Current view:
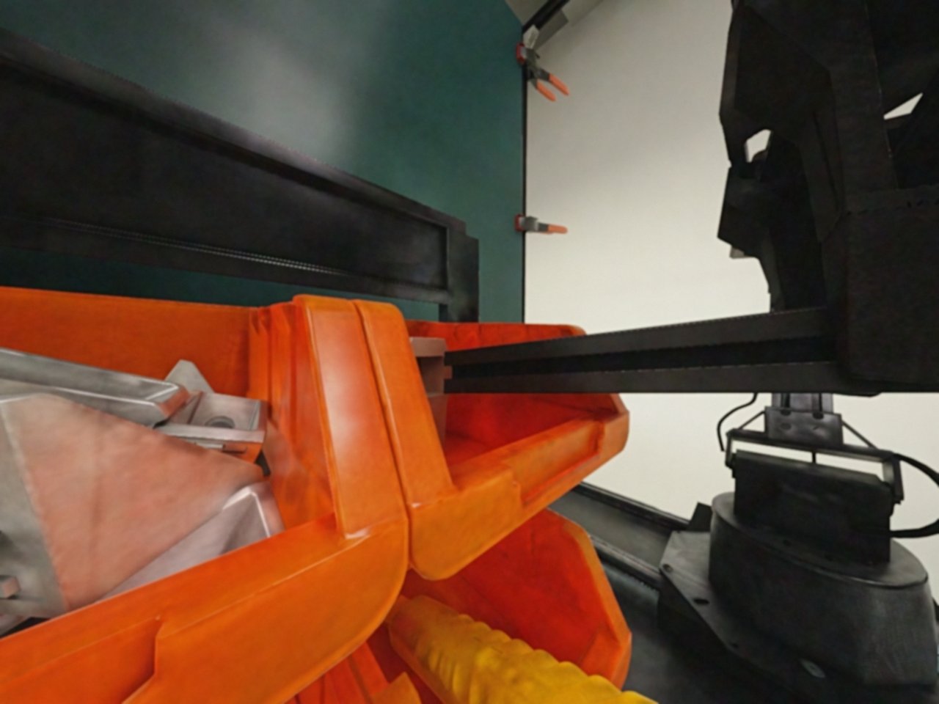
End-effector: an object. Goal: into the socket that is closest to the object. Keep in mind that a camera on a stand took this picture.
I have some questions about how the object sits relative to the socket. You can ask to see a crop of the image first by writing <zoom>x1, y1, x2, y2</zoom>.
<zoom>360, 220, 600, 460</zoom>
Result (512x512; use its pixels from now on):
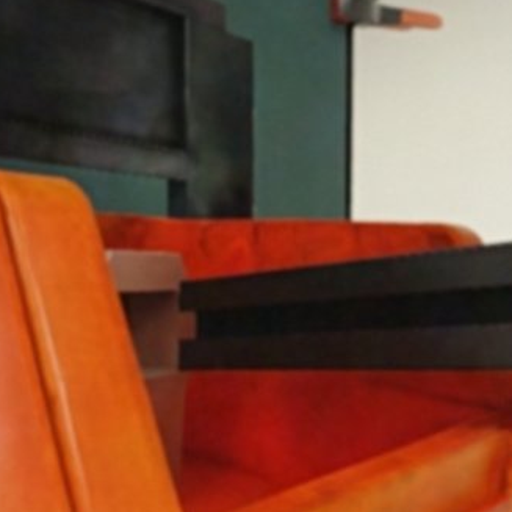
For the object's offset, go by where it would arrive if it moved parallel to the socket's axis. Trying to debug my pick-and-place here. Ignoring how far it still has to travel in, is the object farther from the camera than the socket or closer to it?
Farther
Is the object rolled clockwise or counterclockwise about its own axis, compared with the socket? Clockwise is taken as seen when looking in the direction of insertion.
Clockwise
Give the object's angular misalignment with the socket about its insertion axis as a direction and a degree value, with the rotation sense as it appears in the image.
clockwise 7.4 deg
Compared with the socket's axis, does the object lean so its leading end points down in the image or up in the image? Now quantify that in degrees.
Down, 6.1°
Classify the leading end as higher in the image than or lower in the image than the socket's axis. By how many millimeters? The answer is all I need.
Higher, 2.8 mm
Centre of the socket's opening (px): (147, 334)
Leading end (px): (207, 328)
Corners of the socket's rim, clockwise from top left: (114, 291), (177, 289), (177, 372), (114, 384)
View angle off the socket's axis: 45.2°
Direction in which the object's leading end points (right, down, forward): [-0.80, 0.09, 0.59]
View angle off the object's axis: 50.8°
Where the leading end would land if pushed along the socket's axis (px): (160, 324)
